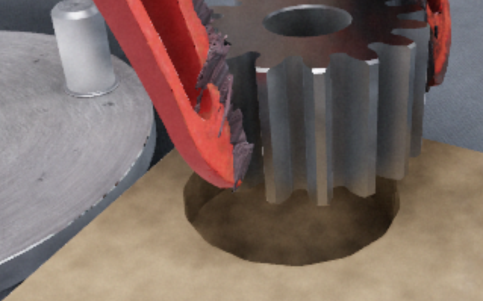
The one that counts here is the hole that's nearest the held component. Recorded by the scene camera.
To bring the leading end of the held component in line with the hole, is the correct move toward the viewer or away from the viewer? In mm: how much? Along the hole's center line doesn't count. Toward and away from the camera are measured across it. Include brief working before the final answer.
Leading end at (311, 144), hole at (291, 190)
Gap along the axis ≈ 9.8 mm
Pushed straight in, it lands at (310, 184)
Its miss has a component of 6.9 px away from the viewer
Scale that way ≈ 2.95 px/mm
Offset = 6.9 / 2.95 = 2.3 mm
Answer: 2.3 mm toward
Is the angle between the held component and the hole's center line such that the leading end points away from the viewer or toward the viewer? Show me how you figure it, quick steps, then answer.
If it were straight, the held component would be seen about 57° from end-on
It's seen about 59° from end-on
Its top leans 59 - 57 = 2° away from the viewer, so its leading end points toward the viewer
Answer: Toward
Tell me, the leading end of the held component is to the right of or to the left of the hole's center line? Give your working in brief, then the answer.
Leading end at (311, 144), hole at (291, 190)
Gap along the axis ≈ 9.8 mm
Pushed straight in, it lands at (310, 184)
Its miss has a component of 19.6 px to the right
Scale that way ≈ 4.89 px/mm
Offset = 19.6 / 4.89 = 4.0 mm
Answer: Right
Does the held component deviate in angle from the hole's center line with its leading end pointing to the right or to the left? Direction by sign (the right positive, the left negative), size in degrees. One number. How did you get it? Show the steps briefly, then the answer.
Leading end at (311, 144)
20 mm back along its center line: (307, 48)
If it were straight, that would be at (313, 51)
The difference has a component of 5.0 px to the left
At about 5.58 px/mm, that's 5.0 / 5.58 = 0.9 mm
Its top leans asin(0.9 / 20) = 3° that way, so its leading end points to the right
Answer: 3
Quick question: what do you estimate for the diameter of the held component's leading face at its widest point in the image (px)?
217
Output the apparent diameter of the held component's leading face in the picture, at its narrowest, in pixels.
111
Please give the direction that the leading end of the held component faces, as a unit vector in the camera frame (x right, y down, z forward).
[0.06, 0.82, 0.56]
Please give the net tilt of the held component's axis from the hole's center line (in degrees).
4
